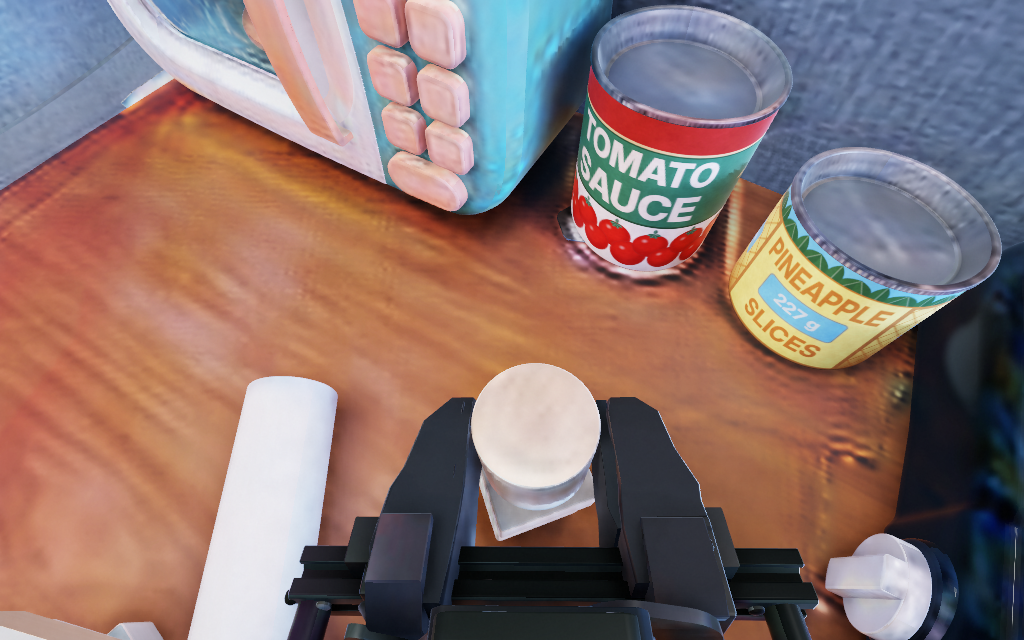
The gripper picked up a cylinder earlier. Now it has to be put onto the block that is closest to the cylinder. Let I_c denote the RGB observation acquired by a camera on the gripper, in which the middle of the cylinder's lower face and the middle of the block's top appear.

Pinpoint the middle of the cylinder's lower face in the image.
(535, 454)
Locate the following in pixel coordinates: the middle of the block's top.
(534, 465)
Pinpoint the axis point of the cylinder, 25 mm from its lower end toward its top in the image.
(535, 427)
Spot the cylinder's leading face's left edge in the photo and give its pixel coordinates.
(482, 455)
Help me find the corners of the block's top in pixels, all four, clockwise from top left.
(469, 436), (563, 404), (602, 496), (500, 534)
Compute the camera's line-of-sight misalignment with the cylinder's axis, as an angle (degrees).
15°
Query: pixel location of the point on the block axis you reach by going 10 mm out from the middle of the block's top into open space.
(536, 456)
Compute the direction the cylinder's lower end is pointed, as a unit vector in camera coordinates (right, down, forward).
[0.04, 0.50, 0.87]
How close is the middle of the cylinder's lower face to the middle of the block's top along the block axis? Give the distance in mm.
Can't tell exactly when looking along the axis: probably 9 to 26 mm. A side view would settle it.
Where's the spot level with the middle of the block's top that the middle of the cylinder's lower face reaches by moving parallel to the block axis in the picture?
(533, 464)
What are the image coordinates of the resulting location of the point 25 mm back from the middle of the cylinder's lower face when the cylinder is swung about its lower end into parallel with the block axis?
(542, 427)
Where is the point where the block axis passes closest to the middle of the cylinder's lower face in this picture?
(536, 455)
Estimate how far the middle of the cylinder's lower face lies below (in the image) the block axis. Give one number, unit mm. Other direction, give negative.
0
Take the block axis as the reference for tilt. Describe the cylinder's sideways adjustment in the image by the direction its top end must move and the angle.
Right, 4°
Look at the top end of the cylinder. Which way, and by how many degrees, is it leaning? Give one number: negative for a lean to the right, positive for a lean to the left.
+4°
